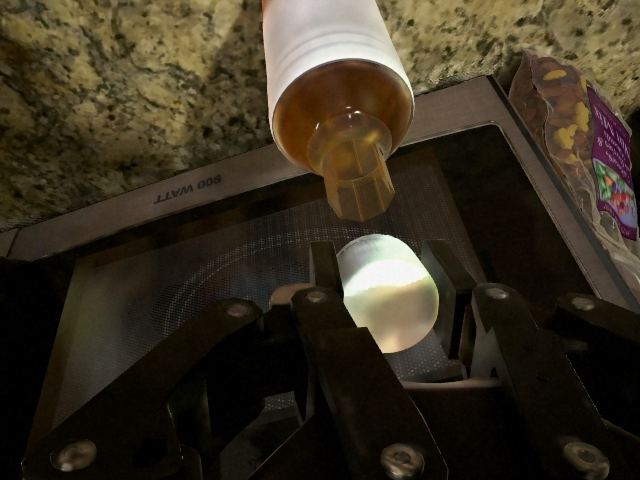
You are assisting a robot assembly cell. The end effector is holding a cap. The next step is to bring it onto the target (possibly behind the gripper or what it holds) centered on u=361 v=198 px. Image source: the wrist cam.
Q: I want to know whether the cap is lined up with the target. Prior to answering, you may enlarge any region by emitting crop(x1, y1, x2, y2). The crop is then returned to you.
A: crop(170, 110, 480, 420)
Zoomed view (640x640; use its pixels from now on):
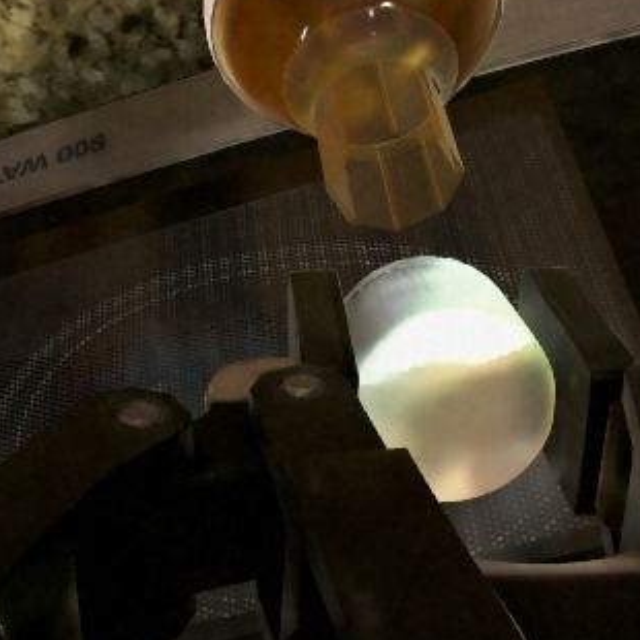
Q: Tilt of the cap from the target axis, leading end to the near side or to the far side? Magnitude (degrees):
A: far side, 27°
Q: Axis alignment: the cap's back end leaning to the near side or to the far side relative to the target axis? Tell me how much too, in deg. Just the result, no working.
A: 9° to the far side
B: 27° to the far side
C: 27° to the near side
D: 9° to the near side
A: C
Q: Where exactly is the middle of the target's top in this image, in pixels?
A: (395, 181)
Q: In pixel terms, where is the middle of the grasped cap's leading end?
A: (422, 346)
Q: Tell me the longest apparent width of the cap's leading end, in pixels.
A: 191 px
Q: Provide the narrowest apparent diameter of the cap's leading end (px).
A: 174 px
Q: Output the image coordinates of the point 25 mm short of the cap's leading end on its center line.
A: (450, 420)
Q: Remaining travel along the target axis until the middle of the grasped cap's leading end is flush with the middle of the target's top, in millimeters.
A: 38 mm
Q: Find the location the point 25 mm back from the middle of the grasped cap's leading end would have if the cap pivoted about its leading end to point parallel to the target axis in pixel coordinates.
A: (454, 482)
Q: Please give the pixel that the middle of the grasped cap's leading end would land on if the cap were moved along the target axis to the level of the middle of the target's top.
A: (384, 184)
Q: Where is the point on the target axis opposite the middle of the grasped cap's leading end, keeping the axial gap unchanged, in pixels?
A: (435, 343)
